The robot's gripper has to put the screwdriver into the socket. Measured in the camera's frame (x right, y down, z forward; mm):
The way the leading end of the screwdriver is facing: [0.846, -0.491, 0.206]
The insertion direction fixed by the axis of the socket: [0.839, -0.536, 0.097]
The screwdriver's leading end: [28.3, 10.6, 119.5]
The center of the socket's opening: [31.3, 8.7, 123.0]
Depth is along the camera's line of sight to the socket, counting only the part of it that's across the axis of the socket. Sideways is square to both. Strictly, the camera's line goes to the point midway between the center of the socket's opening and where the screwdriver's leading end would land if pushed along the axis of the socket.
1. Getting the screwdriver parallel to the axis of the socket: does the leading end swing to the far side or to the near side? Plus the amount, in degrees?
Near side, 7°
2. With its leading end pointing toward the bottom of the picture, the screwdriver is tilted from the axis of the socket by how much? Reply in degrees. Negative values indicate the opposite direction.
1
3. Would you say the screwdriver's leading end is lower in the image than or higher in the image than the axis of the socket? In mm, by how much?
Lower, 0.6 mm
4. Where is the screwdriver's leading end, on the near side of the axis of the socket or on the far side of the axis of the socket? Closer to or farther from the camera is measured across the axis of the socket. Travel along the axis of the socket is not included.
Near side
